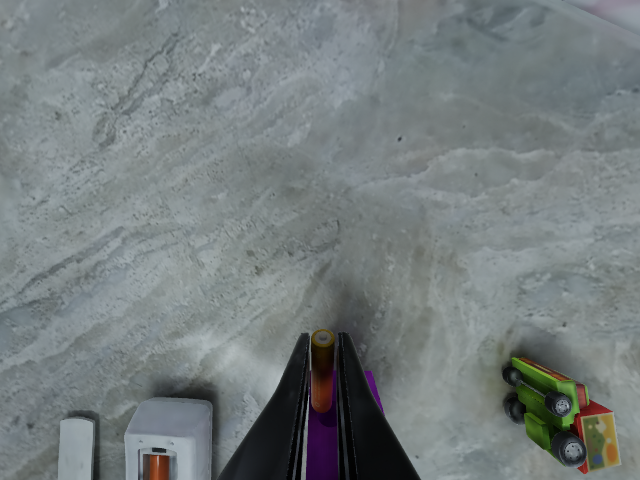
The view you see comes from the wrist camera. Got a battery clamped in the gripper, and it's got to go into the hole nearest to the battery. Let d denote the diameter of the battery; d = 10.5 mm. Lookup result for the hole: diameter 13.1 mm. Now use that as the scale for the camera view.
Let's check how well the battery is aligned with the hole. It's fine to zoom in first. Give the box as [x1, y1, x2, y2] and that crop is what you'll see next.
[230, 320, 380, 470]
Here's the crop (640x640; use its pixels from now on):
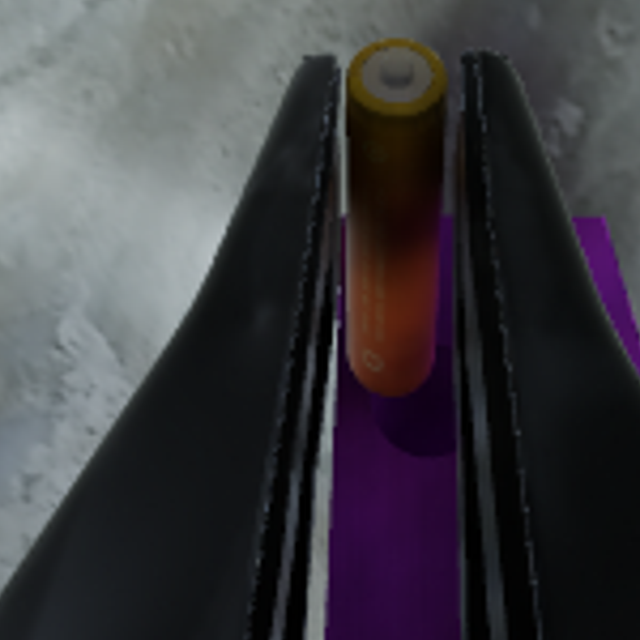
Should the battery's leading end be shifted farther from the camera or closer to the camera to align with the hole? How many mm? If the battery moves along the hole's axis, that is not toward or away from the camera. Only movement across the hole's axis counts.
2.9 mm closer
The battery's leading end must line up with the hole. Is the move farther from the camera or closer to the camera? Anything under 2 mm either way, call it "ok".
closer
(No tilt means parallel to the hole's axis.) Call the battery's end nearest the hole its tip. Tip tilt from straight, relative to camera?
6.6° away from the camera.
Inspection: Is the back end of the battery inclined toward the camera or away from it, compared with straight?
The back end is inclined 6.6° toward the camera.
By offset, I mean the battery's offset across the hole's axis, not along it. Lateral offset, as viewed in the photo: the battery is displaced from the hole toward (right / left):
Left
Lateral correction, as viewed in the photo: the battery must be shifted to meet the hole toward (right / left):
Right
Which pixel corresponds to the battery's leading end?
(391, 352)
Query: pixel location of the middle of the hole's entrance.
(425, 395)
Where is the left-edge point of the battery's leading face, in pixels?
(347, 348)
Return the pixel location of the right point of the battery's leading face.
(435, 355)
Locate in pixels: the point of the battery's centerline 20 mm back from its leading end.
(393, 232)
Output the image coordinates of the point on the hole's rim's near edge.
(424, 458)
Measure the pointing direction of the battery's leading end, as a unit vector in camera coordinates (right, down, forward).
[-0.01, 0.94, 0.35]
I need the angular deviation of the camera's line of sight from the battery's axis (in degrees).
31.5
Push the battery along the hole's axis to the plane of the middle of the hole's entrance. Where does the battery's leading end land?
(390, 366)
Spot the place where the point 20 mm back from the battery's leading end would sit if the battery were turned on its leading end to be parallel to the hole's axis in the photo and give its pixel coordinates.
(395, 214)
